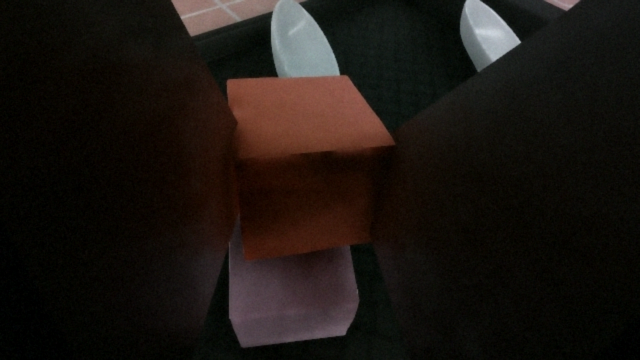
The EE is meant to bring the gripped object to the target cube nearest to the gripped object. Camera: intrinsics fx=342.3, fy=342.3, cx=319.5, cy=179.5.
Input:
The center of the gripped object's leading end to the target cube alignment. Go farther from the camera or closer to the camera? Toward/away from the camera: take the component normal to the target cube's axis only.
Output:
closer

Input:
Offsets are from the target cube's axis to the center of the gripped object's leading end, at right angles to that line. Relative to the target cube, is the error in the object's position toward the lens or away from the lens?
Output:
Away from the lens

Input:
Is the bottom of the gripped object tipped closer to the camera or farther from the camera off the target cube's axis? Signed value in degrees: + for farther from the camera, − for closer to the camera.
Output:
-14

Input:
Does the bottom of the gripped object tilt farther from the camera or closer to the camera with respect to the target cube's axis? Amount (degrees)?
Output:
closer, 14°

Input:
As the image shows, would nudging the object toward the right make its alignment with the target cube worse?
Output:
Yes

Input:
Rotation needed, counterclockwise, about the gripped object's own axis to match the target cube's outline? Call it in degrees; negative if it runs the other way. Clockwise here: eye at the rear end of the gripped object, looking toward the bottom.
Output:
-5

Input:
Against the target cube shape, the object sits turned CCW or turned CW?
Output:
CCW

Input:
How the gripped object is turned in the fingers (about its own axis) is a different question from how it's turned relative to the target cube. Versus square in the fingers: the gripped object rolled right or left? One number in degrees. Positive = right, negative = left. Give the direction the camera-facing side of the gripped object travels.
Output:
12

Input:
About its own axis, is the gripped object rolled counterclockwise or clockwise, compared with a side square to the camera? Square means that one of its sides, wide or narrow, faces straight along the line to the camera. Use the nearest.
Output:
counterclockwise

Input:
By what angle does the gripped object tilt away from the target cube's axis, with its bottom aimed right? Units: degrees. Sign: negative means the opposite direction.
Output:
-1

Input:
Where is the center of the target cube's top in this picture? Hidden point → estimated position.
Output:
(290, 250)

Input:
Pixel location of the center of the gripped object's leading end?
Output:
(298, 203)

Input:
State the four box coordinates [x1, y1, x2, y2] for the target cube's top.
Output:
[225, 196, 362, 321]

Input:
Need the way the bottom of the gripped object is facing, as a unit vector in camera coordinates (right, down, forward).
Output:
[-0.07, 0.77, 0.63]

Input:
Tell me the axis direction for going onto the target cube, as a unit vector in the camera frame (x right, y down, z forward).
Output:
[-0.07, 0.60, 0.80]

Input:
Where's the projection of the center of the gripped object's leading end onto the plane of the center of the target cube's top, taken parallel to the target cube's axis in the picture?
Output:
(297, 212)

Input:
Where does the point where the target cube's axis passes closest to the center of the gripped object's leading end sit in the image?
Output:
(289, 242)

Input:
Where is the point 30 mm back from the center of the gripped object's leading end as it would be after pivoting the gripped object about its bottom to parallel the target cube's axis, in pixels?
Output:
(300, 130)
